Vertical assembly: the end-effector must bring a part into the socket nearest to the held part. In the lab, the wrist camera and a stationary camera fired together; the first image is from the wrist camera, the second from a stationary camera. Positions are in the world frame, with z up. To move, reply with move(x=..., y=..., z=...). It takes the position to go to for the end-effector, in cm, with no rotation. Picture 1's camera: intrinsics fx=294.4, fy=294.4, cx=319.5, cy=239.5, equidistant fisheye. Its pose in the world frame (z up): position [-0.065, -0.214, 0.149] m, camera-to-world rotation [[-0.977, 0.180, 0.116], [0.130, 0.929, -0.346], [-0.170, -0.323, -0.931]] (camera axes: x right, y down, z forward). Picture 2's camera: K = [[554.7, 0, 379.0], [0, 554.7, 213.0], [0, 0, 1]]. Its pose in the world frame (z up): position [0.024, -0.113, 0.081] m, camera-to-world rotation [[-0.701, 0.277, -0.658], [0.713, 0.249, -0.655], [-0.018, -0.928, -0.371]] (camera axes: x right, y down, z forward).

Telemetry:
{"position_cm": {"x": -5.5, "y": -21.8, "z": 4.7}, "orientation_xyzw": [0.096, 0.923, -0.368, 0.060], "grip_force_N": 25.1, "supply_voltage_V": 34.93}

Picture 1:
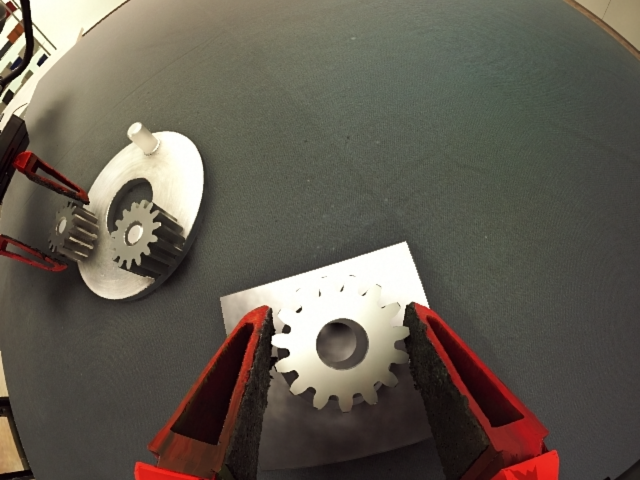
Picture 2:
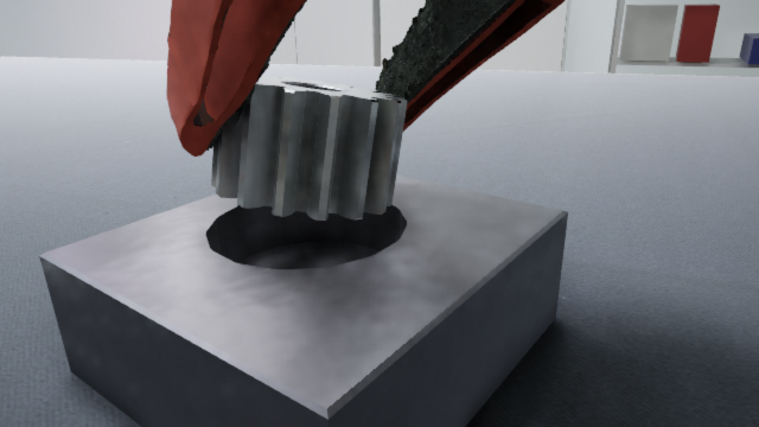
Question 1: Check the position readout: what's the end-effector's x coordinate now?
-5.5
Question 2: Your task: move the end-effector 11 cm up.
move(x=-5.5, y=-21.8, z=15.7)
